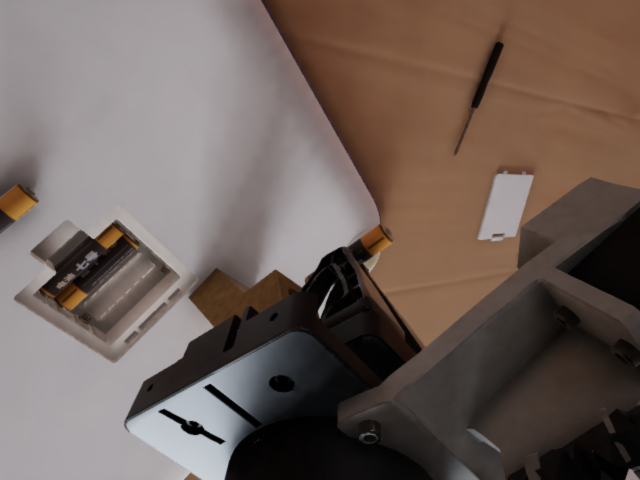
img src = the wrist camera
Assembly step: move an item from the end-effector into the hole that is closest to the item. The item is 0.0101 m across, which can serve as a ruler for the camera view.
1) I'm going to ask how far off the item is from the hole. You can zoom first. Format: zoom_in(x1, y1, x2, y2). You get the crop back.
zoom_in(250, 230, 380, 360)
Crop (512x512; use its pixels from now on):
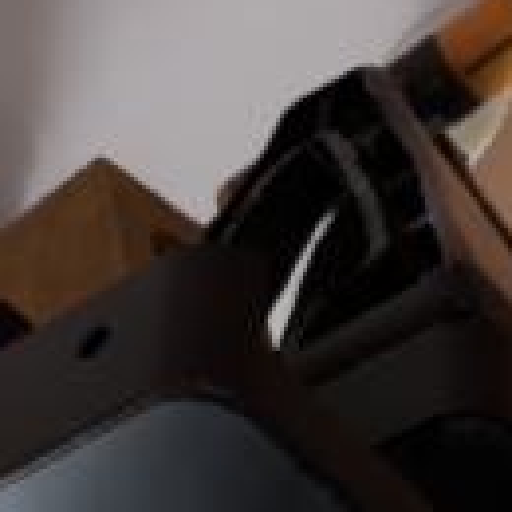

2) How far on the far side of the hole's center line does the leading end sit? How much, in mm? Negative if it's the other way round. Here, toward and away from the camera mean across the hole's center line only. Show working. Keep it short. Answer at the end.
Leading end at (241, 224), hole at (180, 266)
Gap along the axis ≈ 10.6 mm
Pushed straight in, it lands at (173, 273)
Its miss has a component of 9.7 px to the near side
Scale that way ≈ 3.35 px/mm
Offset = 9.7 / 3.35 = 2.9 mm
Answer: -2.9
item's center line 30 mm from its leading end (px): (443, 78)
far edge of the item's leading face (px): (253, 215)
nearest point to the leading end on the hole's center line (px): (247, 218)
